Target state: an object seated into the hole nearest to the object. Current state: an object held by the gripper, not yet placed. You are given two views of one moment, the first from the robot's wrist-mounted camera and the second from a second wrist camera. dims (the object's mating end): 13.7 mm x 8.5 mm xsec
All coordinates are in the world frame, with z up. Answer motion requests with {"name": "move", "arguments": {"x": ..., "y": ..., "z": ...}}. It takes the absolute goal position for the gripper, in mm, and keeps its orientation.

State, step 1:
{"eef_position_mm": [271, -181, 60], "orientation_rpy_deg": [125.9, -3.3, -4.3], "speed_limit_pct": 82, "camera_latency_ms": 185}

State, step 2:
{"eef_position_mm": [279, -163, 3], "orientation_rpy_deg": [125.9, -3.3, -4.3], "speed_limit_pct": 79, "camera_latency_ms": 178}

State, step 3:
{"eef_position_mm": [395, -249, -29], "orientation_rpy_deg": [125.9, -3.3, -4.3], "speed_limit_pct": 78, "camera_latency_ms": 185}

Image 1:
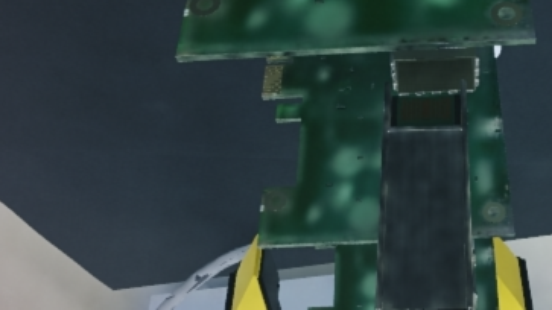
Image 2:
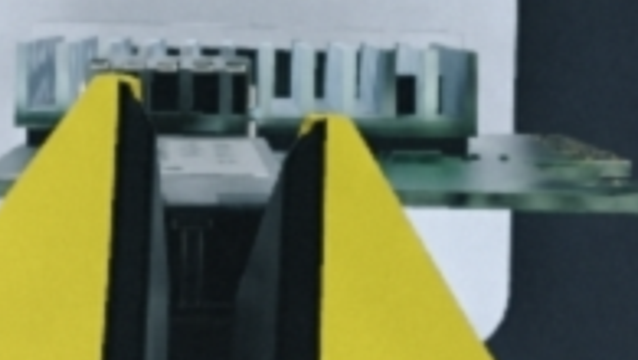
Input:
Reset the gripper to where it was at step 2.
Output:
{"name": "move", "arguments": {"x": 279, "y": -163, "z": 3}}

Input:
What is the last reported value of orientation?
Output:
[125.9, -3.3, -4.3]

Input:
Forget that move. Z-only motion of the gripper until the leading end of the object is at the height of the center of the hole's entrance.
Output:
{"name": "move", "arguments": {"x": 395, "y": -249, "z": -36}}
